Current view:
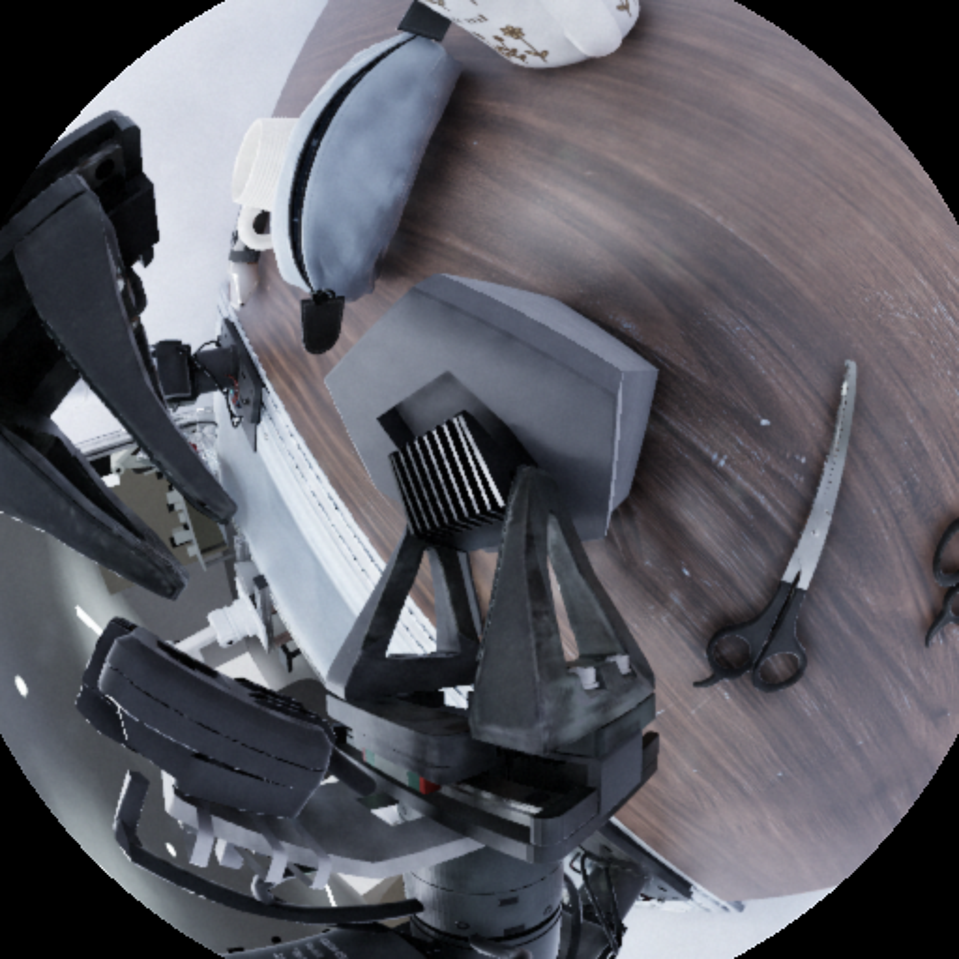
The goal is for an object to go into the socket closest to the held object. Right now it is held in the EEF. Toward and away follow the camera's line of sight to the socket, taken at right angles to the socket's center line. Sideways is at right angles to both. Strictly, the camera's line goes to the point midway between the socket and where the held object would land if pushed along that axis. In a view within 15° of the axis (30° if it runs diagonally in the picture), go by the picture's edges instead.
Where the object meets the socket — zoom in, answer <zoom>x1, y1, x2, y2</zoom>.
<zoom>320, 260, 670, 610</zoom>
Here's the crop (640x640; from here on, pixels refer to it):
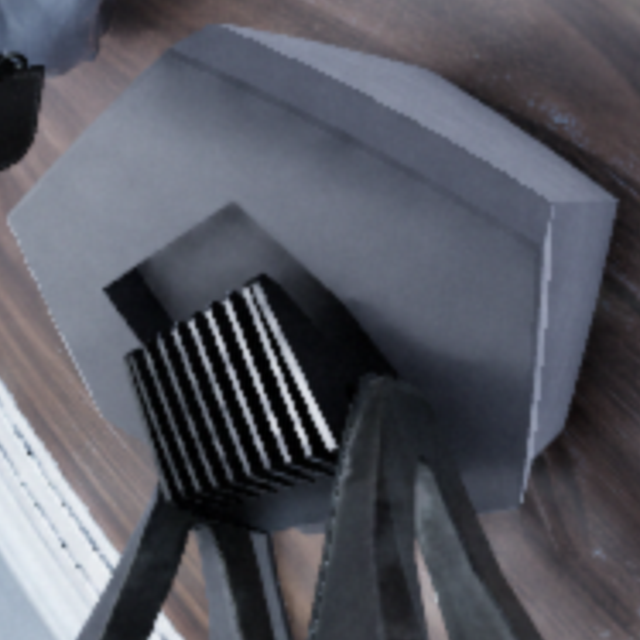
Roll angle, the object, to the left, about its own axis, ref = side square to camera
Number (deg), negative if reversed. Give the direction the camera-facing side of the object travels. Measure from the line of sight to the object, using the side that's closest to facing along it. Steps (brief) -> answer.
Across its leading end, its midline runs from x=193, y=313 to x=351, y=497
Square to the camera, that would run from x=165, y=347 to x=389, y=474
So it's rolled about 28° to the right
Answer: -28
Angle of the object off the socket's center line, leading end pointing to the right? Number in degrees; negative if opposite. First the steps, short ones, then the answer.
Leading end at x=277, y=411
10 mm back along its center line: x=258, y=445
If it were straight, that would be at x=256, y=447
The difference has a component of 0.2 px to the right
At about 5.25 px/mm, that's 0.2 / 5.25 = 0.0 mm
Its back end leans asin(0.0 / 10) = 0° that way
Answer: 0
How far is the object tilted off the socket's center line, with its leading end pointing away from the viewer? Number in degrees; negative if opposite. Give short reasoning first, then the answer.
If it were straight, the object would be seen about 54° from end-on
It's seen about 48° from end-on
Its back end leans 54 - 48 = 6° toward the viewer, so its leading end points away from the viewer
Answer: 6
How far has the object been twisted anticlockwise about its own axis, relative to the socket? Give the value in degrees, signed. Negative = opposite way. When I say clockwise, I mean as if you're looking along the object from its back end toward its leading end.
1
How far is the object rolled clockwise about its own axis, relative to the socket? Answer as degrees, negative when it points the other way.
-1
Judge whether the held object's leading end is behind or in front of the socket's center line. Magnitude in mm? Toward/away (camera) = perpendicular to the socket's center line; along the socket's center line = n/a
behind, 4.0 mm
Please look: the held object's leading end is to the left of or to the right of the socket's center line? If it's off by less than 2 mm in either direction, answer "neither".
right
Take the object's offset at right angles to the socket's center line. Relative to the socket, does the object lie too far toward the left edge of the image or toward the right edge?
It lies too far toward the right edge.
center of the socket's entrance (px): x=253, y=358
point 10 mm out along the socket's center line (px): x=231, y=393
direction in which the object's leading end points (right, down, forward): [0.36, -0.64, 0.68]
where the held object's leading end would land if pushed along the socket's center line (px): x=287, y=394
